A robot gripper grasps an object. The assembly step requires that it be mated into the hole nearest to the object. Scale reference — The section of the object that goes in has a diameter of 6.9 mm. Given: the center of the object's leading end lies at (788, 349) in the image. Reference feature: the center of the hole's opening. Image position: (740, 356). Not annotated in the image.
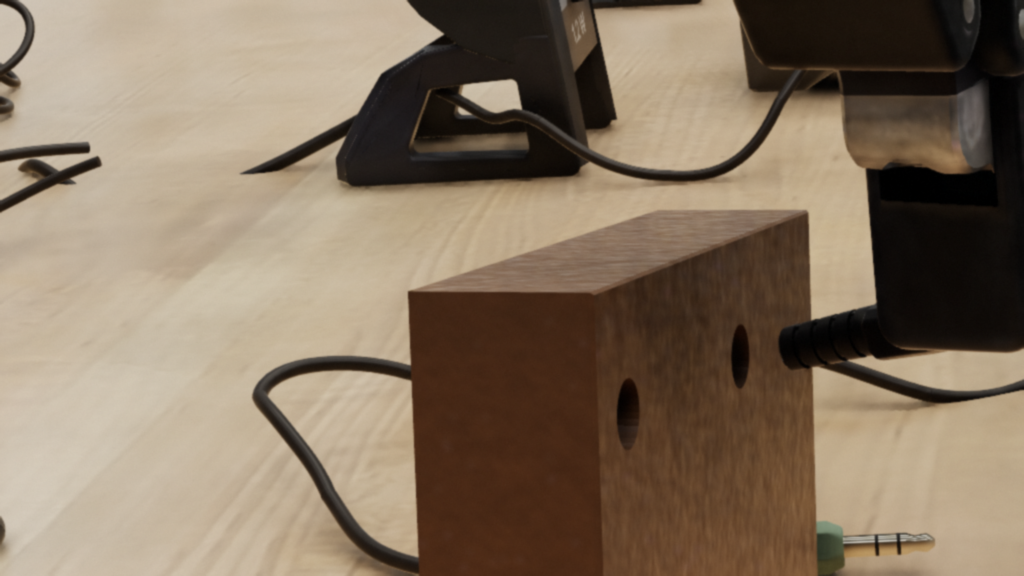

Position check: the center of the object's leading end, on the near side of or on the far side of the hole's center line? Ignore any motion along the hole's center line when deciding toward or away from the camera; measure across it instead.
near side

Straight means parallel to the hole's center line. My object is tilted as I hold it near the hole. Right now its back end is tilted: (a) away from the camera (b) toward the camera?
b

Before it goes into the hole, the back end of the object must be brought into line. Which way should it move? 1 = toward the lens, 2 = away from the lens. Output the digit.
2

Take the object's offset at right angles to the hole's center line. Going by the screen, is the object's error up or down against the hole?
The error is up on the screen.

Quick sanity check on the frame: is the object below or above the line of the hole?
Above

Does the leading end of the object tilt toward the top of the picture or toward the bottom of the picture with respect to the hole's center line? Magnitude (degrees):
down, 12°

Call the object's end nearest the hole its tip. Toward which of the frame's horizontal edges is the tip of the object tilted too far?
Toward the bottom edge
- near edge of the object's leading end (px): (777, 350)
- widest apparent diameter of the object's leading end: 45 px
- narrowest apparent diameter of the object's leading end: 22 px
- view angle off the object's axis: 61°
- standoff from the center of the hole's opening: 8 mm
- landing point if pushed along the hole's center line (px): (735, 348)
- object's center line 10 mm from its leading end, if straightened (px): (857, 350)
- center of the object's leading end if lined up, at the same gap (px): (792, 357)
